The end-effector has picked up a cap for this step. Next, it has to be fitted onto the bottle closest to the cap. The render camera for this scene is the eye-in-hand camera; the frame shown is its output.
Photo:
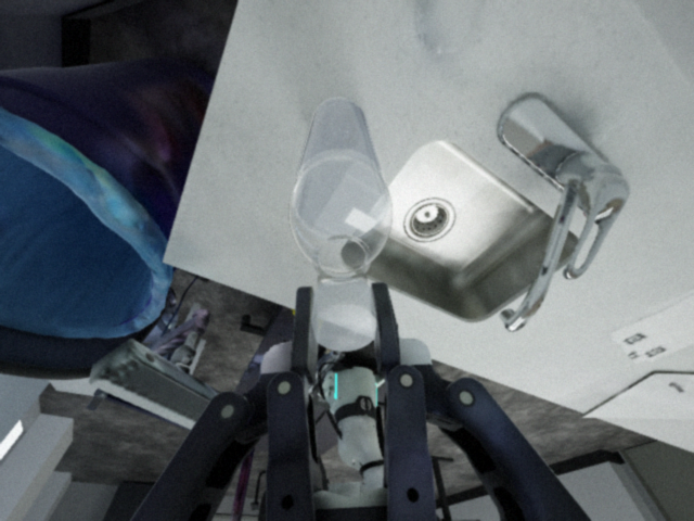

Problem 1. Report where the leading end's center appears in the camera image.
[343, 301]

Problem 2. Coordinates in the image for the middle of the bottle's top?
[341, 261]

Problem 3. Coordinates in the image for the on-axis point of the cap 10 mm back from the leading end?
[344, 316]

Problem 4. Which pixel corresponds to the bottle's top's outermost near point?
[341, 236]

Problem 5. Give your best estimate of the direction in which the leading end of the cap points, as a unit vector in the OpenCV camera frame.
[-0.03, -0.54, 0.84]

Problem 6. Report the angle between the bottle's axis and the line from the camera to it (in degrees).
40

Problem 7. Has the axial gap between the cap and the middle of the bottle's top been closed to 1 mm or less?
no

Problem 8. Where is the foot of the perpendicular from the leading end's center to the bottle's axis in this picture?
[342, 301]

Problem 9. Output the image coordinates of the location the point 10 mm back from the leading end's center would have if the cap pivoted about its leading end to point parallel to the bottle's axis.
[344, 318]

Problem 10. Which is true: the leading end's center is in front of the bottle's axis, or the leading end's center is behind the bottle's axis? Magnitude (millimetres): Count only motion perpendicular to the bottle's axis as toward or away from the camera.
0 mm

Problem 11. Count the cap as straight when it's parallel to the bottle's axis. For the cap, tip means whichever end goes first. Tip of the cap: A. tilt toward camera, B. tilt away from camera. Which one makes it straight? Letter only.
A

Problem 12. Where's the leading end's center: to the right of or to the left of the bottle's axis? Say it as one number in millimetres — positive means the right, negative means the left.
1

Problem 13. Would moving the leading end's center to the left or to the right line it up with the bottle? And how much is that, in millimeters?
1 mm left
